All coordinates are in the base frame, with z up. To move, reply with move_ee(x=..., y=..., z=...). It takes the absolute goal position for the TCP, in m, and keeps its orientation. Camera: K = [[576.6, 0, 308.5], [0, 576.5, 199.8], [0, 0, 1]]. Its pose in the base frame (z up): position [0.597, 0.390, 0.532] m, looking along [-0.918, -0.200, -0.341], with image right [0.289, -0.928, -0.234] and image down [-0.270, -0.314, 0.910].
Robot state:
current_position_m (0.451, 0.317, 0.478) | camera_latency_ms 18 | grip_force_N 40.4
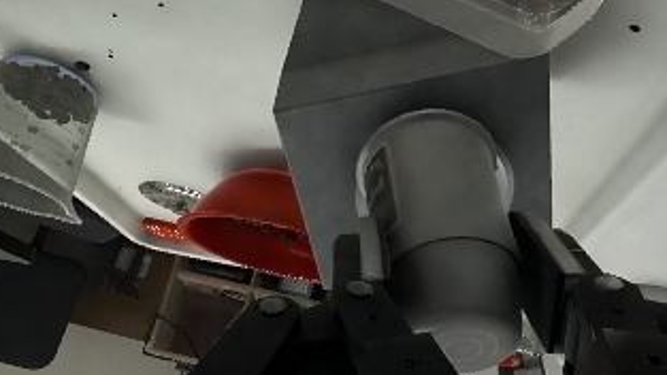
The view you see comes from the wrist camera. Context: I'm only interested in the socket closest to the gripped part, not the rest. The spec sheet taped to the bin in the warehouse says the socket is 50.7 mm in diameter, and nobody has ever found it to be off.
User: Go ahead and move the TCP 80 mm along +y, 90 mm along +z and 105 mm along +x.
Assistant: move_ee(x=0.556, y=0.397, z=0.568)
